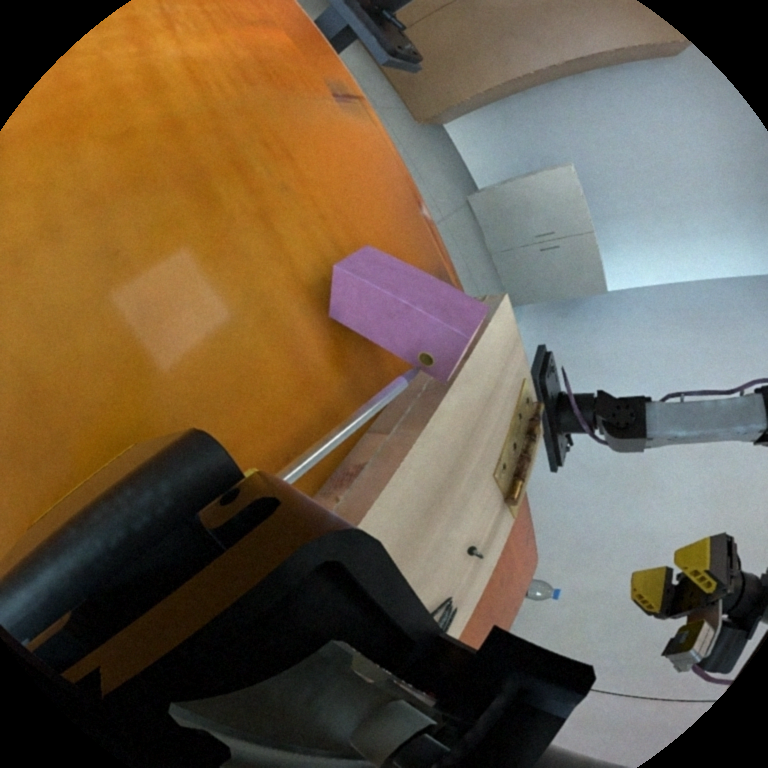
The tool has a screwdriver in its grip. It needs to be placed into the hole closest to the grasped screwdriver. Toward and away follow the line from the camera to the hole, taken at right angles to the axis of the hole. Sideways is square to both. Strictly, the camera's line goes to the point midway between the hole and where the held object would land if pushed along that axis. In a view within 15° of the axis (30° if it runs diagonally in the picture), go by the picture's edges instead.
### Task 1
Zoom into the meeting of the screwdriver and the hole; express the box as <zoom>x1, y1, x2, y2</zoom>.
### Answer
<zoom>360, 320, 460, 420</zoom>
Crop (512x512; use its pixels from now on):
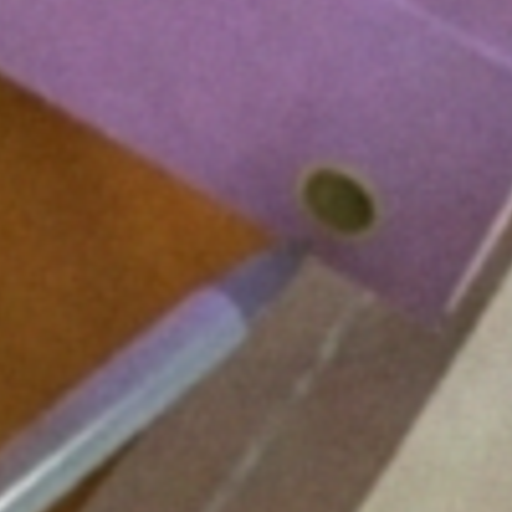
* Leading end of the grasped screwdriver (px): (307, 243)
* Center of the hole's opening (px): (338, 202)
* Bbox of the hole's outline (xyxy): [303, 169, 374, 234]
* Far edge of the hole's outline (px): (322, 223)
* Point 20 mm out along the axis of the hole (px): (228, 348)
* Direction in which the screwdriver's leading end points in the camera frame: [0.64, -0.50, 0.58]
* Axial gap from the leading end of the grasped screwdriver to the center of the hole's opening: 2.9 mm
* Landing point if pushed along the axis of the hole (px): (322, 223)
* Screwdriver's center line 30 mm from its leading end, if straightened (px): (129, 477)

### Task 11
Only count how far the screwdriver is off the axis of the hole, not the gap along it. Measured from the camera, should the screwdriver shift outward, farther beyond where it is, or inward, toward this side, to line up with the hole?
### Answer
Inward

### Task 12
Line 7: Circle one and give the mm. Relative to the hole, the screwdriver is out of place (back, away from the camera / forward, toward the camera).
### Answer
Back, away from the camera, 3.5 mm

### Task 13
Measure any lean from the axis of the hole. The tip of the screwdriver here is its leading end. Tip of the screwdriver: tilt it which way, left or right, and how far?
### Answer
10° to the left
